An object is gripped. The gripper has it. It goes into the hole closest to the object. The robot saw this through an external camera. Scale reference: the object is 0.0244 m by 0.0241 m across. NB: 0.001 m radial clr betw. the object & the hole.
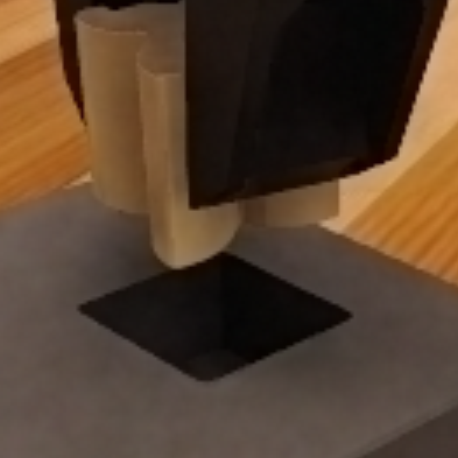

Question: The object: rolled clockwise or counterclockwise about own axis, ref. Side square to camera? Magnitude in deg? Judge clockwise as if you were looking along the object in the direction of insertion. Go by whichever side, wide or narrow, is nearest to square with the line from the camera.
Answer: counterclockwise, 27°
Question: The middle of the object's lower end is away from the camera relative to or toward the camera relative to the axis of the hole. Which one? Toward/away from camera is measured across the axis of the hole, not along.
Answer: away
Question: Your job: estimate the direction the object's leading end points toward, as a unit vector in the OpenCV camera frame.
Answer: [0.06, 0.90, 0.43]
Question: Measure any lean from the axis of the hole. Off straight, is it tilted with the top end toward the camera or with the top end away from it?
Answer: Top toward
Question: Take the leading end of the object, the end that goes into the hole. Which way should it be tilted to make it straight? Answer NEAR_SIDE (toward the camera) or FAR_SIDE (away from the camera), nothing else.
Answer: NEAR_SIDE
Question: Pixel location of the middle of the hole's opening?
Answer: [214, 311]
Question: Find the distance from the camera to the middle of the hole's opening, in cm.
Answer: 20.4 cm
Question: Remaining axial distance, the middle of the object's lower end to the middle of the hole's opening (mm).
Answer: 13.6 mm
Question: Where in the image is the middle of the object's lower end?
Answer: [213, 204]
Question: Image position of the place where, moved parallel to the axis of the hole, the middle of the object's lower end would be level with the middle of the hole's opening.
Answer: [213, 299]
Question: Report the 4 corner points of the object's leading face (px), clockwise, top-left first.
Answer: [88, 192], [250, 144], [345, 216], [172, 272]
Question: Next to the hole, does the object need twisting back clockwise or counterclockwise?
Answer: counterclockwise
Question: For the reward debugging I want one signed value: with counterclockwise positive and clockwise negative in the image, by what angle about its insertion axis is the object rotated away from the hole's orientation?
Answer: -13°
